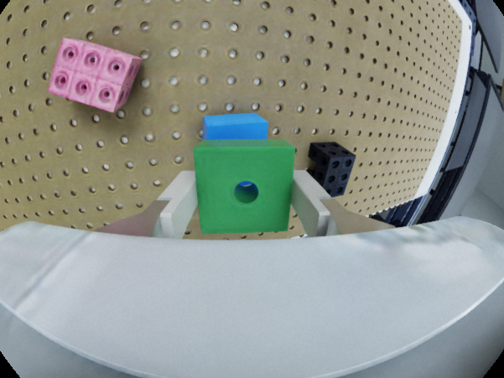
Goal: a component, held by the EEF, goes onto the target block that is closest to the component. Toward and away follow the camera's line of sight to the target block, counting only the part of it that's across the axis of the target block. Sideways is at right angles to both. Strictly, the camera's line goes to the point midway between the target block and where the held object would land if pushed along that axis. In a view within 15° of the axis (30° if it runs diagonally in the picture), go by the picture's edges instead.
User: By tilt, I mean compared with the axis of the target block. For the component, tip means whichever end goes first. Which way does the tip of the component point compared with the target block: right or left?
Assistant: Right
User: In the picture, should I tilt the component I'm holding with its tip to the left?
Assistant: Yes
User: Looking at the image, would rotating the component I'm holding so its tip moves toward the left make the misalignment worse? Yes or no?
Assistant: No
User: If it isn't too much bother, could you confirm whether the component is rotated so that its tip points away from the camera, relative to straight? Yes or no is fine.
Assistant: Yes
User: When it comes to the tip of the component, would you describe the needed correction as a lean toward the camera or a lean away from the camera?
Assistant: Toward
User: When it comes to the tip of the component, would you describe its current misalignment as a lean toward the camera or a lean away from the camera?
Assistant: Away
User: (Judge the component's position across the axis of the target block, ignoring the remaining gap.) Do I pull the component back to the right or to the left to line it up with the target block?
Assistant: right
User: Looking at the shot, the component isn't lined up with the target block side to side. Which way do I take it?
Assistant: Right
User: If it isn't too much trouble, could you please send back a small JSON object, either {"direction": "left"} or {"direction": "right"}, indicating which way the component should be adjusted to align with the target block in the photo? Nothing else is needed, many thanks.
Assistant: {"direction": "right"}
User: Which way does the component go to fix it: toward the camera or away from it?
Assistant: Toward the camera, 4.2 mm.
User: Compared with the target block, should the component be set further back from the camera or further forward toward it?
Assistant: Further forward
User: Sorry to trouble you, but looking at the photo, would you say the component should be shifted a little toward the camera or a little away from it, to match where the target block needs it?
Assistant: toward
